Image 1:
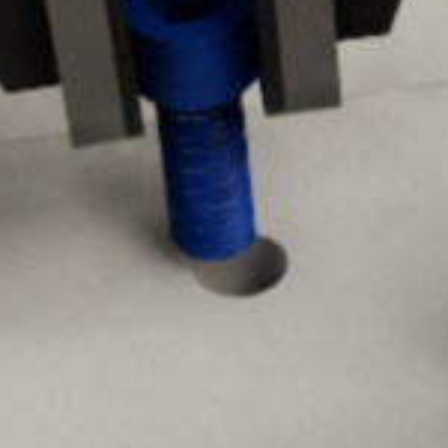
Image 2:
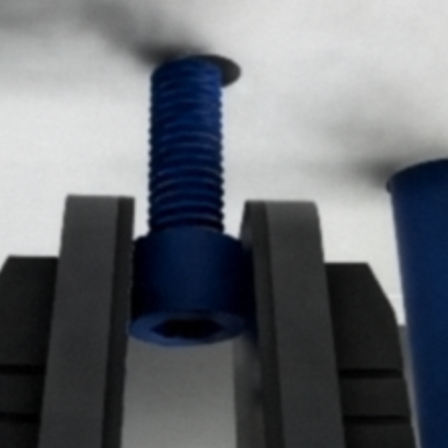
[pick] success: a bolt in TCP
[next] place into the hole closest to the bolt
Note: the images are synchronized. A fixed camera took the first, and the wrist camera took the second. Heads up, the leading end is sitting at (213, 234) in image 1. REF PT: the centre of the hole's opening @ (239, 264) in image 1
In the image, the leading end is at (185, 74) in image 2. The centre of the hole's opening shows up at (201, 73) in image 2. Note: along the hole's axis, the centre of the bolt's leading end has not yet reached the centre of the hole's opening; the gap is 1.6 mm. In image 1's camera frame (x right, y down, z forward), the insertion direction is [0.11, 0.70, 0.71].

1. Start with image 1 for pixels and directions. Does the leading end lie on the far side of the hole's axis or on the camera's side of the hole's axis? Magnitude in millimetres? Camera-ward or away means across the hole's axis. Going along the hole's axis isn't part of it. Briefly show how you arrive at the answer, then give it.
Image 1: leading end at (213, 234), hole at (239, 264)
Image 2: leading end at (185, 74), hole at (201, 73)
Let g be the gap along the axis, d the offset away from image 1's camera, and s the offset to the right in image 1
s ≈ -2.2 mm
In image 1 it looks 3.0 mm out along the axis: 0.75 g + 0.67 d = 3.0
In image 2 it looks 0.1 mm out along the axis: 0.89 g - 0.46 d + 0.06 s = 0.1
Solving: g = 1.6 mm, d = 2.7 mm
Answer: 2.7 mm to the far side
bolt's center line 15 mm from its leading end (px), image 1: (200, 112)
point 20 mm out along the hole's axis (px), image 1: (223, 100)
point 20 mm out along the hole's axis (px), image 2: (204, 242)
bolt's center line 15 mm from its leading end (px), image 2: (186, 200)
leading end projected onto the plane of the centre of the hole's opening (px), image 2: (185, 61)
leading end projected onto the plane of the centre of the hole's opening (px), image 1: (214, 247)
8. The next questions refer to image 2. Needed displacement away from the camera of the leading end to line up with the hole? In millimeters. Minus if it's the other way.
+3.0
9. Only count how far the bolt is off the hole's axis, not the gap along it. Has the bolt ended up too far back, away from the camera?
No
